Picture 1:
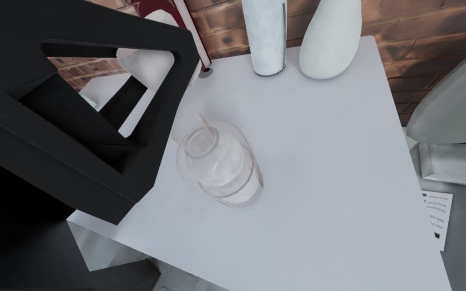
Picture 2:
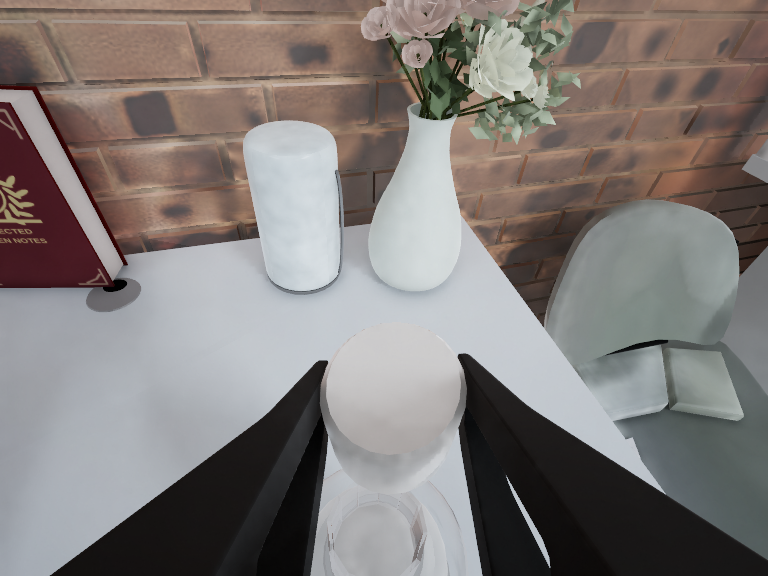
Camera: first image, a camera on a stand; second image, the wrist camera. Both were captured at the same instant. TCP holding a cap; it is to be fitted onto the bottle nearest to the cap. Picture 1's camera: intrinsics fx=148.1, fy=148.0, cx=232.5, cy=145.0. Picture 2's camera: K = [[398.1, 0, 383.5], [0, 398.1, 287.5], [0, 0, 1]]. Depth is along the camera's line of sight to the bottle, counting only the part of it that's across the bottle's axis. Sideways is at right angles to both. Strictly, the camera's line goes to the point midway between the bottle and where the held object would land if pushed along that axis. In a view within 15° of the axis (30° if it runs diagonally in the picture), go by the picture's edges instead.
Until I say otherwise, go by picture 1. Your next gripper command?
Swing the cap's rear end 9.1 deg to the right, pivoting on its lower end. Move the cap 18 mm to the left and 5 mm toward the viewer. Then push it straight on.
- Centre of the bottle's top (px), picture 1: (186, 125)
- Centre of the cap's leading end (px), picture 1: (178, 77)
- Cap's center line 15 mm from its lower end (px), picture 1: (160, 57)
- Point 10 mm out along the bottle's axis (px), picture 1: (179, 117)
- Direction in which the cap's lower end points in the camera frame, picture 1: [0.40, 0.37, 0.84]
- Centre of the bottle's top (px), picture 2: (377, 526)
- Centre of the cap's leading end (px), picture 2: (392, 424)
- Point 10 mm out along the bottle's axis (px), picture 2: (378, 517)
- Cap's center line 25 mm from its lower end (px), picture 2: (393, 389)
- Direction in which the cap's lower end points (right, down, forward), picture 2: [0.01, 0.61, 0.79]
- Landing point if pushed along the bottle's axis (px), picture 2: (385, 468)
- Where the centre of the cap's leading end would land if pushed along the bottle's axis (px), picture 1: (200, 109)
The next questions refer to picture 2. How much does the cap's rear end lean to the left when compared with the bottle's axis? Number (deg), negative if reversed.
2.5
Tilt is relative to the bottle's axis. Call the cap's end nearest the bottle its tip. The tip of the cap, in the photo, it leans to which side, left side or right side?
right
